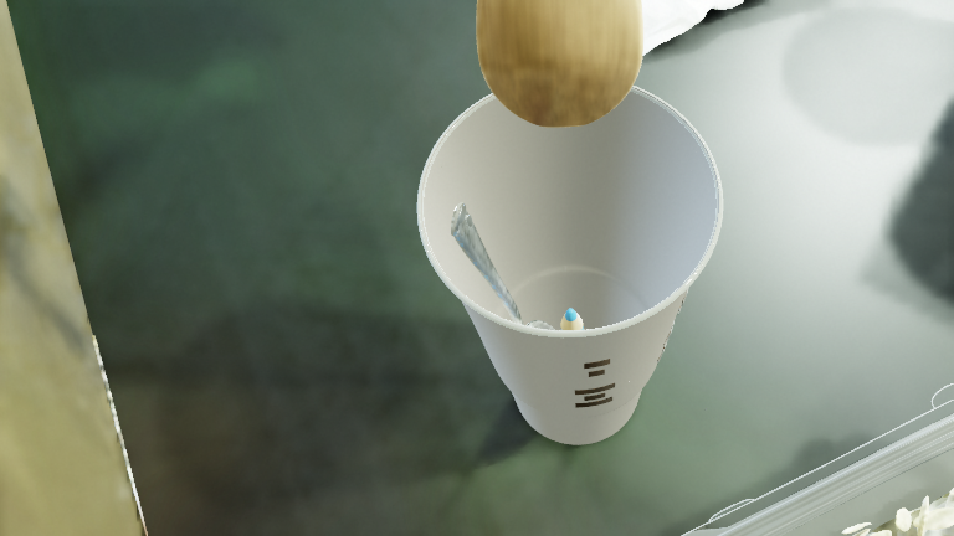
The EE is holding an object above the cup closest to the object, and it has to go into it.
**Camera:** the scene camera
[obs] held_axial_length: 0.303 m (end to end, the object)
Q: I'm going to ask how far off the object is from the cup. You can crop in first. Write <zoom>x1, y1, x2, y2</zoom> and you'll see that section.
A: <zoom>300, 0, 820, 520</zoom>
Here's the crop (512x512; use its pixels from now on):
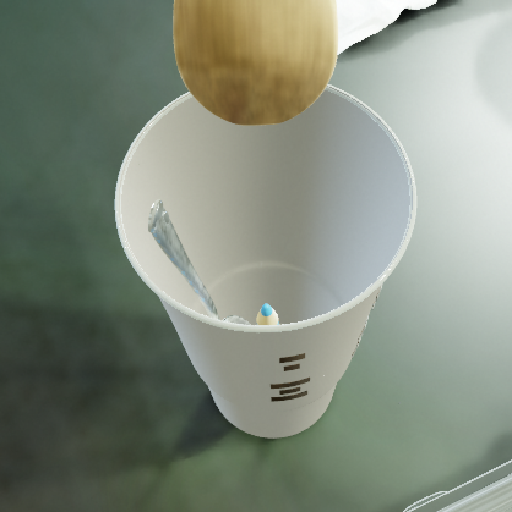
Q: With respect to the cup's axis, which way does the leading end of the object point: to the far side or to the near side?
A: near side
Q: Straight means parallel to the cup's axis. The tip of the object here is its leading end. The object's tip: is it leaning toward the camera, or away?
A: toward
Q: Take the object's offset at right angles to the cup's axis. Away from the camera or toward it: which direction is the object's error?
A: Away from the camera.
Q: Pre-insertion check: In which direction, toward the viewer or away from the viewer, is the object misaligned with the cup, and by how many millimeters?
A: Away from the viewer, 13.9 mm
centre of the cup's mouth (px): (263, 192)
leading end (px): (258, 120)
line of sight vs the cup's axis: 31.2 degrees
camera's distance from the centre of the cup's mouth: 34.3 cm
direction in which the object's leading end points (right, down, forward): [0.09, 0.57, 0.81]
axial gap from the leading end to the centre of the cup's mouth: 21.0 mm
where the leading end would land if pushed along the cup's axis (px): (260, 157)
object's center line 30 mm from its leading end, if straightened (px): (256, 60)
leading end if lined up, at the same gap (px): (261, 157)
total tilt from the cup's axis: 7.7 degrees
